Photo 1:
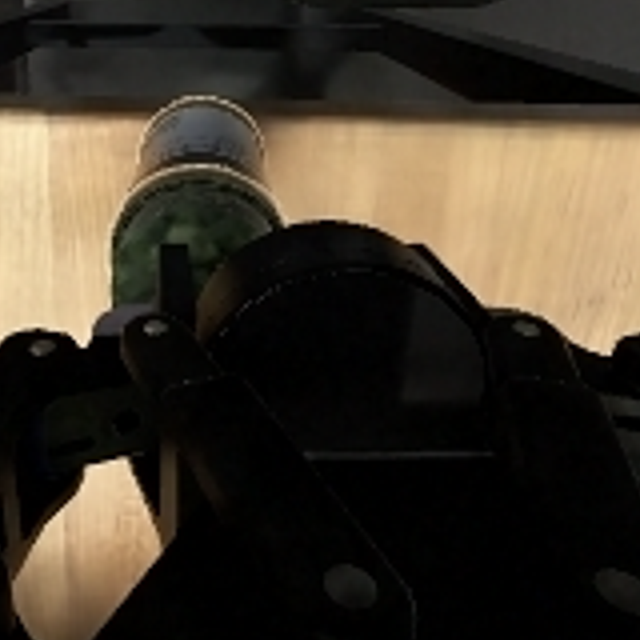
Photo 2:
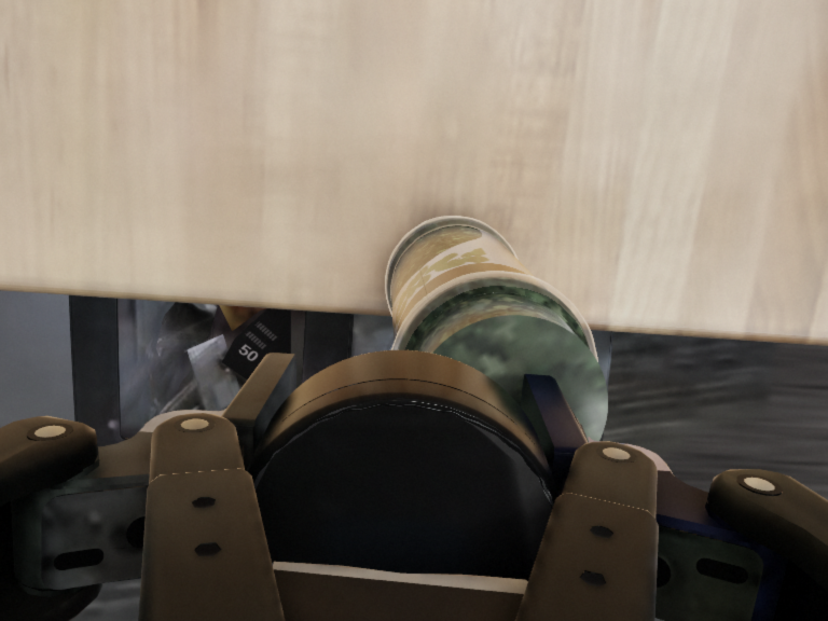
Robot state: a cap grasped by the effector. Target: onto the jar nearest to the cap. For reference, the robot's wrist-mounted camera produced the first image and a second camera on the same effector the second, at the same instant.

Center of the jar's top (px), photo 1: [198, 293]
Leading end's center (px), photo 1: [317, 340]
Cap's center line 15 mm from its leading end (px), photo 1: [335, 384]
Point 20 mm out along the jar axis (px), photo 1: [197, 337]
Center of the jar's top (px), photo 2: [509, 411]
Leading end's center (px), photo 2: [400, 487]
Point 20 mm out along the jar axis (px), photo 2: [529, 455]
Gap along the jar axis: 26.5 mm
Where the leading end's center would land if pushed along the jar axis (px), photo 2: [396, 423]
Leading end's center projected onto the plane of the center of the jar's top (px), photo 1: [299, 281]
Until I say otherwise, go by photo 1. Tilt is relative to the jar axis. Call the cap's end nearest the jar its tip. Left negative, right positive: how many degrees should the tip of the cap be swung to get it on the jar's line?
3°
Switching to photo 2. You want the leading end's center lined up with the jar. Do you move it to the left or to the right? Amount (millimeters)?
Right, 23.2 mm
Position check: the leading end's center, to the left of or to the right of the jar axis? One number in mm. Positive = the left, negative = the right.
23.2
